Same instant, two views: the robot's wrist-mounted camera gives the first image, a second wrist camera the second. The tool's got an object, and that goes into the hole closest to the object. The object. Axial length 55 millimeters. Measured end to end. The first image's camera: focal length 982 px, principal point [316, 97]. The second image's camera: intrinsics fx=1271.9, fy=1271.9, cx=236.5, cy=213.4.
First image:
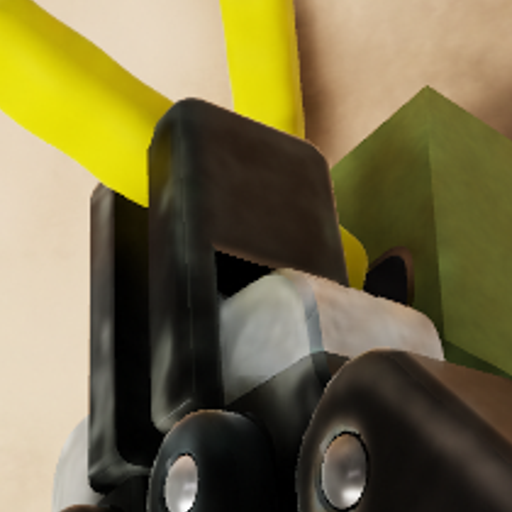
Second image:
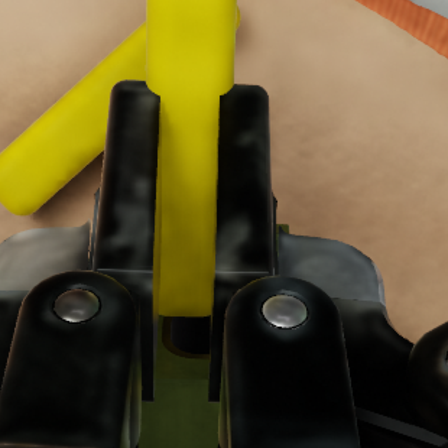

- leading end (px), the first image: [348, 293]
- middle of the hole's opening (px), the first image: [373, 304]
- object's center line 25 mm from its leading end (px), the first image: [187, 178]
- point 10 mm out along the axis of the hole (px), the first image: [307, 270]
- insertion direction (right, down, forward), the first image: [0.79, 0.48, 0.39]
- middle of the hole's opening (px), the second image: [215, 330]
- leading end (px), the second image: [184, 310]
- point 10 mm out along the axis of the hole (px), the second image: [217, 268]
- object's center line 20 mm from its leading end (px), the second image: [187, 172]
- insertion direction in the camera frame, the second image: [-0.04, 0.87, 0.48]
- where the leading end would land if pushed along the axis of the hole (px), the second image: [184, 313]
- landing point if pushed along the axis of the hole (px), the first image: [350, 294]

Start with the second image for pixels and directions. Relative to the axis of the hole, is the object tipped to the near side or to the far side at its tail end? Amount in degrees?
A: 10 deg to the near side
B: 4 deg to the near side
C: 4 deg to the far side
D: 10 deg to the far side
D

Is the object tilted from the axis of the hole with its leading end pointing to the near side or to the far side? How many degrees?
10 deg to the near side

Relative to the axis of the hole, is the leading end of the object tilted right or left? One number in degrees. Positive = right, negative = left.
0

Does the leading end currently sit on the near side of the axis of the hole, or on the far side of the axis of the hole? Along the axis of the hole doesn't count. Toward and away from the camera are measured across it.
far side

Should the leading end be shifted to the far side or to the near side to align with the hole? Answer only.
near side
